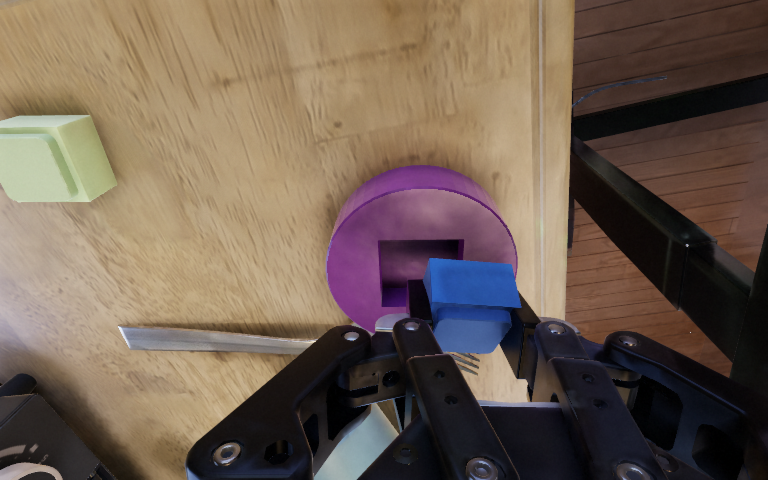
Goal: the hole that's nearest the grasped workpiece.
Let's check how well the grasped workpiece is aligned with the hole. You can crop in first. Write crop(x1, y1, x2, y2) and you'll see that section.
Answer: crop(310, 100, 640, 430)
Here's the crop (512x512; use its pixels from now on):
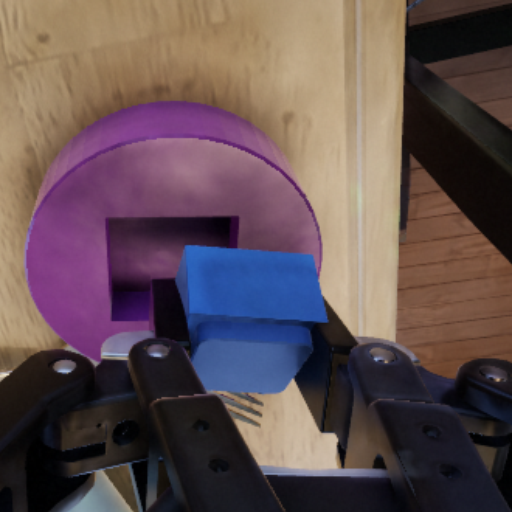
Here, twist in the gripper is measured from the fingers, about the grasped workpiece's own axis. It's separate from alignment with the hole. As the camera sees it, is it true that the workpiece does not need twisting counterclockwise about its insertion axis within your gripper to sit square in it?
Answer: No
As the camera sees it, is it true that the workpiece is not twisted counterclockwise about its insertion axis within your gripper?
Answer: Yes
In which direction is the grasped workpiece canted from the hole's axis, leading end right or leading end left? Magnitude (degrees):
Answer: right, 3°
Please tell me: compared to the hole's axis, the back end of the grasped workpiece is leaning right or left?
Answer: left
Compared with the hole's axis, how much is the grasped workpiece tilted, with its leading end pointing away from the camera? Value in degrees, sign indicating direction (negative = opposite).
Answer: -19
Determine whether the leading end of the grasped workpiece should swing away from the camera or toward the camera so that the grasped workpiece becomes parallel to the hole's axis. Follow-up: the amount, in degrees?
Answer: away, 19°
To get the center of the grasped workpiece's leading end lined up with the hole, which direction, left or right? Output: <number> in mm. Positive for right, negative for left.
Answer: -16.3
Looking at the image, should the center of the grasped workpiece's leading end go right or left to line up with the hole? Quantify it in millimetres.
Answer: left, 16.3 mm
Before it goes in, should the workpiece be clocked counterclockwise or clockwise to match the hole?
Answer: counterclockwise
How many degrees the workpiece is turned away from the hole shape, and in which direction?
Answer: 8° clockwise
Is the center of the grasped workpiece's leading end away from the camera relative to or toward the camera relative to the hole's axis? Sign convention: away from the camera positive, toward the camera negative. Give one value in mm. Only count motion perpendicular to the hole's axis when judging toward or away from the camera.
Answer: -0.8
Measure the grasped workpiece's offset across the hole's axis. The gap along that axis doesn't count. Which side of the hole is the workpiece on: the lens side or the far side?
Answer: the lens side
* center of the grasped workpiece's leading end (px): (234, 285)
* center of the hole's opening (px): (171, 271)
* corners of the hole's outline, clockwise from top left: (105, 217), (239, 215), (232, 320), (110, 321)
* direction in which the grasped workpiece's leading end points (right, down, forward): [0.02, -0.77, 0.64]
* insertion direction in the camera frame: [0.03, -0.51, 0.86]
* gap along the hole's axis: 11.1 mm
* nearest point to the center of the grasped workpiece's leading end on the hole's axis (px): (173, 296)
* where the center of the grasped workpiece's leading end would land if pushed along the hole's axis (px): (228, 261)
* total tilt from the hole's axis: 20°
